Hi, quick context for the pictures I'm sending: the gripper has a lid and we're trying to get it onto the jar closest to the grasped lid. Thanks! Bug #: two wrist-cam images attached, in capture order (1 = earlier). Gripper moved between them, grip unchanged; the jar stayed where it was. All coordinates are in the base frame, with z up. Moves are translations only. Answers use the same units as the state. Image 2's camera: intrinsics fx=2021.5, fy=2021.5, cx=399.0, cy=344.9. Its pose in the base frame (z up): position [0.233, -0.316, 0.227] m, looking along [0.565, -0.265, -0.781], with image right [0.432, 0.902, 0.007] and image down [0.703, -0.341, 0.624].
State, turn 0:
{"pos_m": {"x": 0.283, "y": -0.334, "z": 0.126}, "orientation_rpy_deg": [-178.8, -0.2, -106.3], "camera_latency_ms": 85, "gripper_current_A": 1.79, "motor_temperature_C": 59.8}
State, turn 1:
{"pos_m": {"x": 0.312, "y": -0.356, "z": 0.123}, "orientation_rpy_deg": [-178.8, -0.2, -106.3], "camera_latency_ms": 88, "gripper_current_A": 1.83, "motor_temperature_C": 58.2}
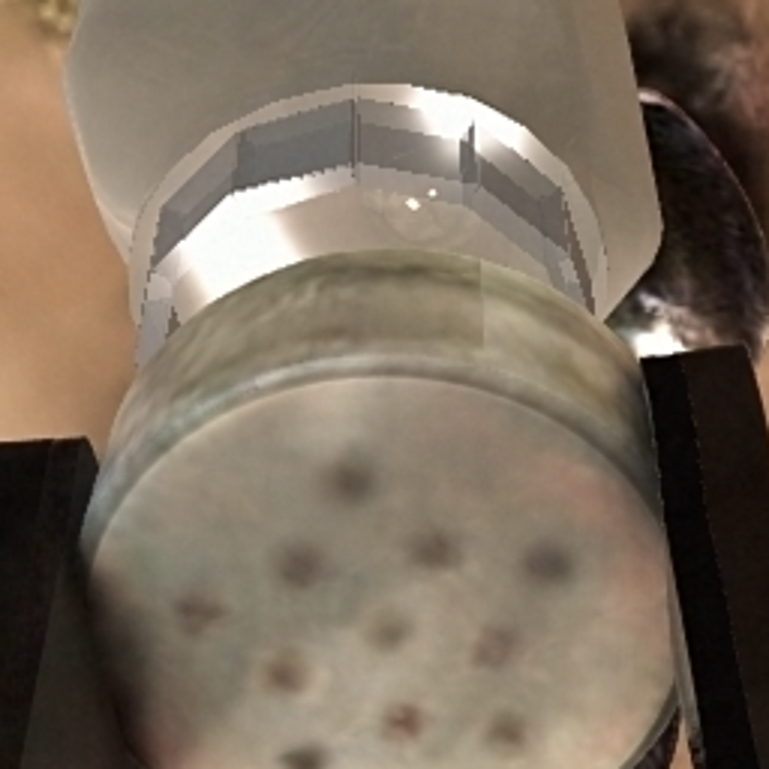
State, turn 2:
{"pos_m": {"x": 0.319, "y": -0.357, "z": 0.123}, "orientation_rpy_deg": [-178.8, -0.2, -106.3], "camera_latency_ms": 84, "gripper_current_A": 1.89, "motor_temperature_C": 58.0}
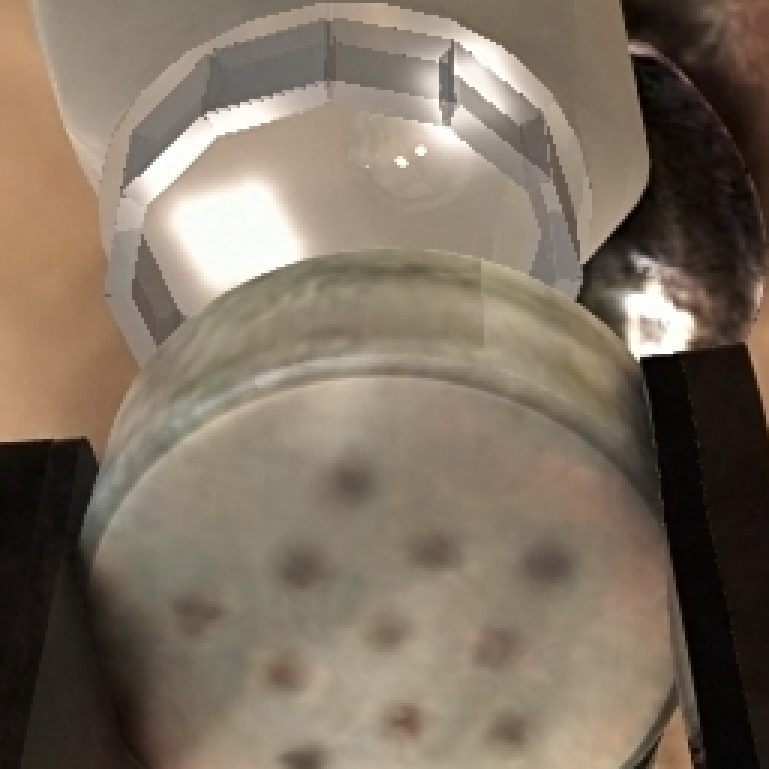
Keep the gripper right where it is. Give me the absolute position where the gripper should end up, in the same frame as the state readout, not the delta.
{"x": 0.319, "y": -0.357, "z": 0.123}
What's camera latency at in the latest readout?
84 ms
